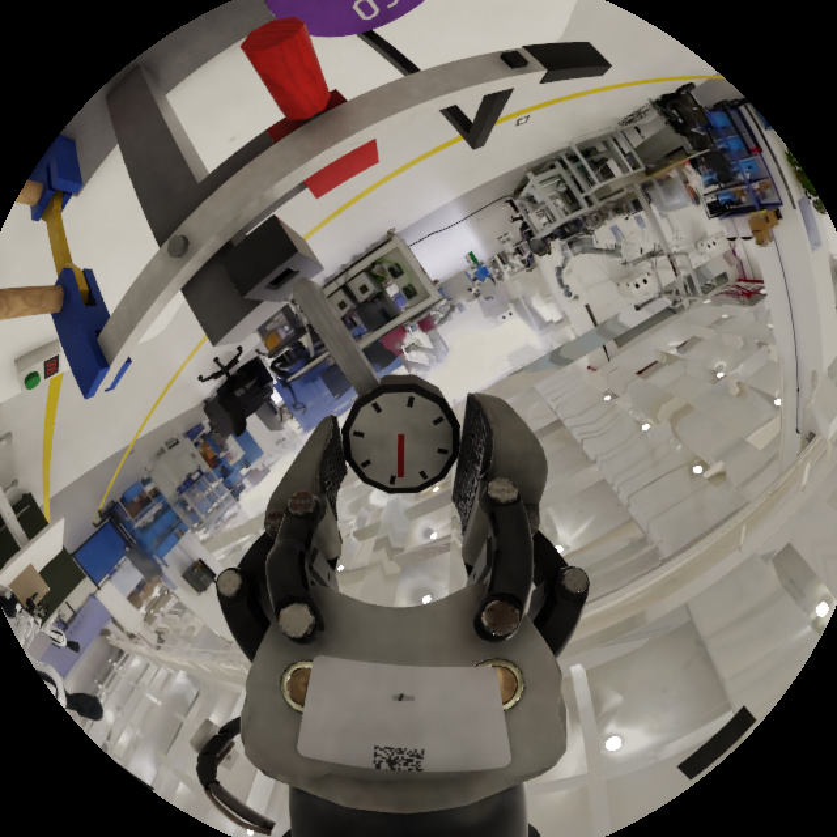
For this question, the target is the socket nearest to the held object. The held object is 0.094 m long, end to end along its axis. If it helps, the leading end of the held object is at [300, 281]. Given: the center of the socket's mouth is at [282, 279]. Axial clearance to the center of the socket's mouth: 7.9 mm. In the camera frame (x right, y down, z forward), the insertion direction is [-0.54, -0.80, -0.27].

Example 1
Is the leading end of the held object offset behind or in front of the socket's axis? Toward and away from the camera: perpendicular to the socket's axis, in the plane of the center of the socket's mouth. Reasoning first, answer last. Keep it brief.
Leading end at [300, 281], socket at [282, 279]
Gap along the axis ≈ 7.9 mm
Pushed straight in, it lands at [289, 265]
Its miss has a component of 7.0 px toward the viewer
Scale that way ≈ 0.8 px/mm
Offset = 7.0 / 0.8 = 8.8 mm
Answer: In front

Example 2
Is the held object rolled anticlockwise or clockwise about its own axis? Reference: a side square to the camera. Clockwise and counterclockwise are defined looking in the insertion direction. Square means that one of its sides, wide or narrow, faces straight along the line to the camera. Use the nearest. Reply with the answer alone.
Anticlockwise

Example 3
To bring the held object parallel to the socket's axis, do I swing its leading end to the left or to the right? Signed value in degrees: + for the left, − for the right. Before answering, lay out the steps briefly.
Leading end at [300, 281]
50 mm back along its center line: [370, 388]
If it were straight, that would be at [371, 387]
The difference has a component of 1.6 px to the left
At about 2.61 px/mm, that's 1.6 / 2.61 = 0.6 mm
Its rear end leans asin(0.6 / 50) = 1° that way, so its leading end points to the right
Answer: +1

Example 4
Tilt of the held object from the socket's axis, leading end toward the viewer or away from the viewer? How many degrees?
0°
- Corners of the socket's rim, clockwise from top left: [264, 287], [288, 267], [298, 272], [276, 289]
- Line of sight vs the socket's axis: 71°
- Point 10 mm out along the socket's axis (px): [294, 298]
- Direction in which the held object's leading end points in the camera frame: [-0.53, -0.80, -0.28]
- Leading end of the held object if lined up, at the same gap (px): [291, 294]
